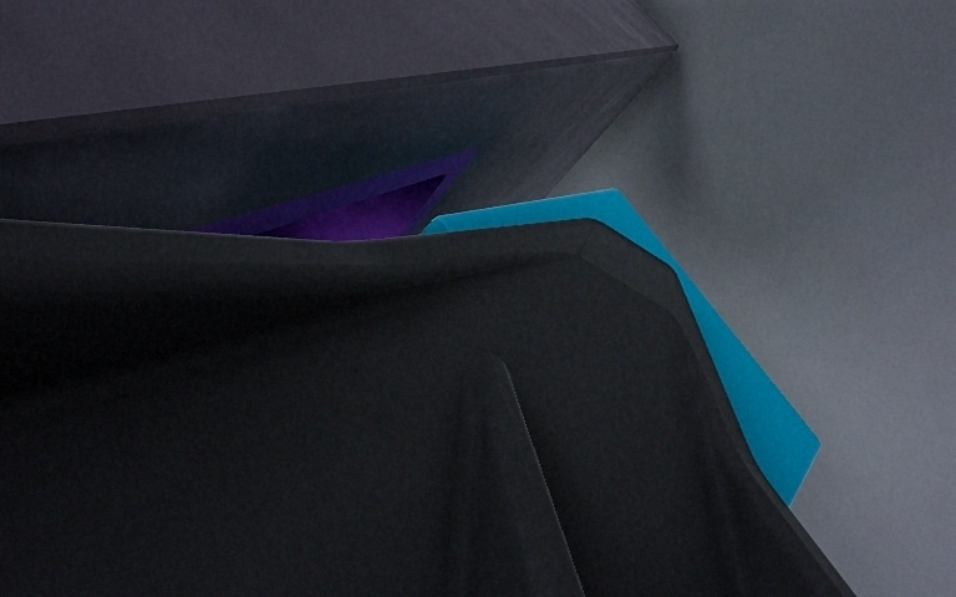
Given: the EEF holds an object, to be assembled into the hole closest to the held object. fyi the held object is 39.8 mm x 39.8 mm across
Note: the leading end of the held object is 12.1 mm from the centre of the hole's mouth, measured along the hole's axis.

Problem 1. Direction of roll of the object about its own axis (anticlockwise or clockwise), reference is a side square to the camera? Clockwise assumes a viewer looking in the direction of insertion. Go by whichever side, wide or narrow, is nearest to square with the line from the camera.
anticlockwise

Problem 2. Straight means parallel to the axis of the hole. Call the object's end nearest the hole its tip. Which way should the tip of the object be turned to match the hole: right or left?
Left

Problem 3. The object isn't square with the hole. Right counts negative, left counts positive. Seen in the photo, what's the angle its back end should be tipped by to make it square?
-6.6°

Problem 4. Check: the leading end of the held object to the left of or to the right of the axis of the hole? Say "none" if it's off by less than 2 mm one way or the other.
right

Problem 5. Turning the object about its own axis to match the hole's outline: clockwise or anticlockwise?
anticlockwise

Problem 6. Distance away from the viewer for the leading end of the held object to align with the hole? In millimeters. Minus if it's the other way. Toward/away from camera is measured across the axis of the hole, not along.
1.7

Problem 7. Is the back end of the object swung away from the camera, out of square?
No

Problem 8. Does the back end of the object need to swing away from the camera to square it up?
Yes
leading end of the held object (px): (433, 303)
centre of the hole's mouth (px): (263, 323)
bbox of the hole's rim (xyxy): [54, 172, 449, 493]
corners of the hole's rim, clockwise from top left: (184, 257), (449, 172), (304, 359), (54, 493)
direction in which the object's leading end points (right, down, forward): [-0.58, -0.79, 0.20]
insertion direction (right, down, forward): [-0.67, -0.73, 0.13]
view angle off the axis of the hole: 73.7 deg
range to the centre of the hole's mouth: 9.7 cm
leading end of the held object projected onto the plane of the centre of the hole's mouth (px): (368, 230)
